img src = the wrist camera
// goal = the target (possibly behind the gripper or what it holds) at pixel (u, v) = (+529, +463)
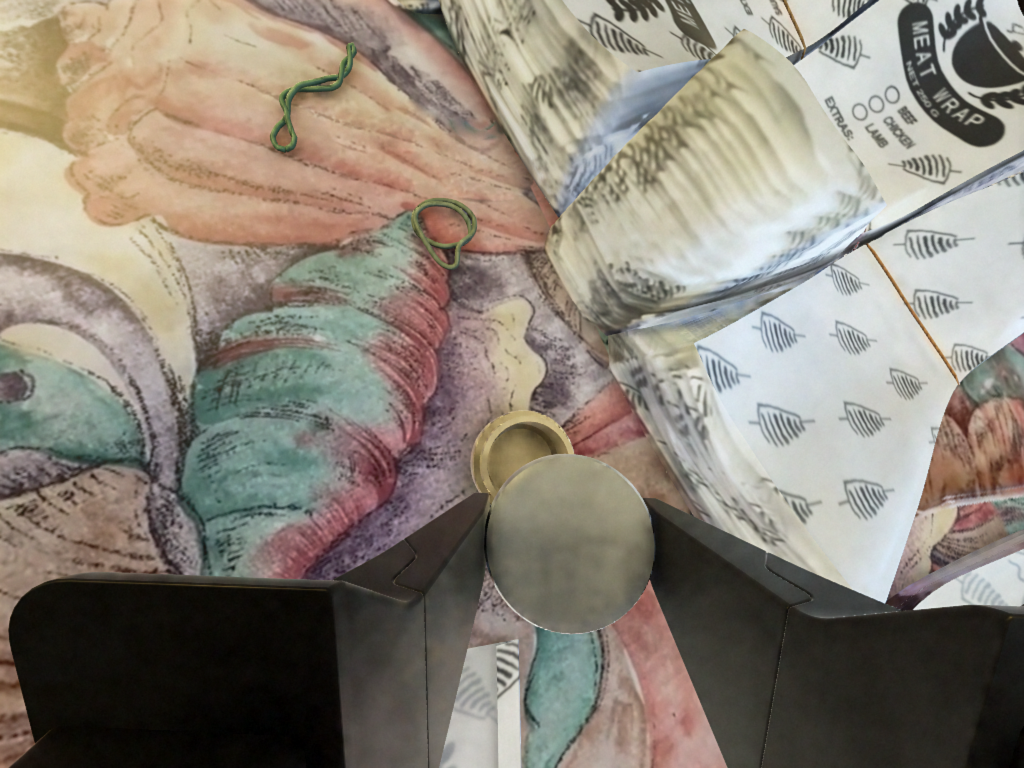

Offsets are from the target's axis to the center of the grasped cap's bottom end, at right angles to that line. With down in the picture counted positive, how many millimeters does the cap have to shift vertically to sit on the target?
-15.7 mm
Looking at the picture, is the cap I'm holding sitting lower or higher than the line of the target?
lower
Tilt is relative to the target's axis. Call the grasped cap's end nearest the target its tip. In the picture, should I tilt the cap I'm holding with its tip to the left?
Yes
